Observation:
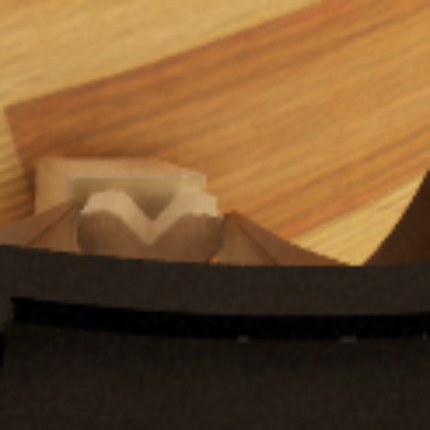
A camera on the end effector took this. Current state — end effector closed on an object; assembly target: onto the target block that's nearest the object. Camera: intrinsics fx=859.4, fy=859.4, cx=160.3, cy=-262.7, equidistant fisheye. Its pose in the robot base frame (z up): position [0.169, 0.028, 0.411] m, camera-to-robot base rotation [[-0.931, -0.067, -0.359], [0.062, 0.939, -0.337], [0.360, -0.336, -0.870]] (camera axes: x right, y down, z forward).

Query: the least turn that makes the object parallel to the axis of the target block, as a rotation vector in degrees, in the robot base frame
[-2, -22, 0]
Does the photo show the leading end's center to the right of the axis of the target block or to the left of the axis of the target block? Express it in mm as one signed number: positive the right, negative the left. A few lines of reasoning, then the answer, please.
Leading end at (150, 250), target block at (139, 244)
Gap along the axis ≈ 7.3 mm
Pushed straight on, it lands at (138, 243)
Its miss has a component of 0.6 px to the left
Scale that way ≈ 4.6 px/mm
Offset = 0.6 / 4.6 = 0.1 mm
Answer: -0.1
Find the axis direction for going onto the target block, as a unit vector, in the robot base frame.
[0.00, 0.00, -1.00]
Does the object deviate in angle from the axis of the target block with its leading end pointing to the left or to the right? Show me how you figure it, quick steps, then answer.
Leading end at (150, 250)
10 mm back along its center line: (149, 261)
If it were straight, that would be at (169, 261)
The difference has a component of 18.7 px to the left
At about 5.02 px/mm, that's 18.7 / 5.02 = 3.7 mm
Its tail end leans asin(3.7 / 10) = 22° that way, so its leading end points to the right
Answer: right
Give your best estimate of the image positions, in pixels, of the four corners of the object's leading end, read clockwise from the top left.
(87, 188), (217, 191), (214, 310), (84, 306)
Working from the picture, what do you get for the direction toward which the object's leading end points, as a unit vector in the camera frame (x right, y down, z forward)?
[0.01, 0.37, 0.93]
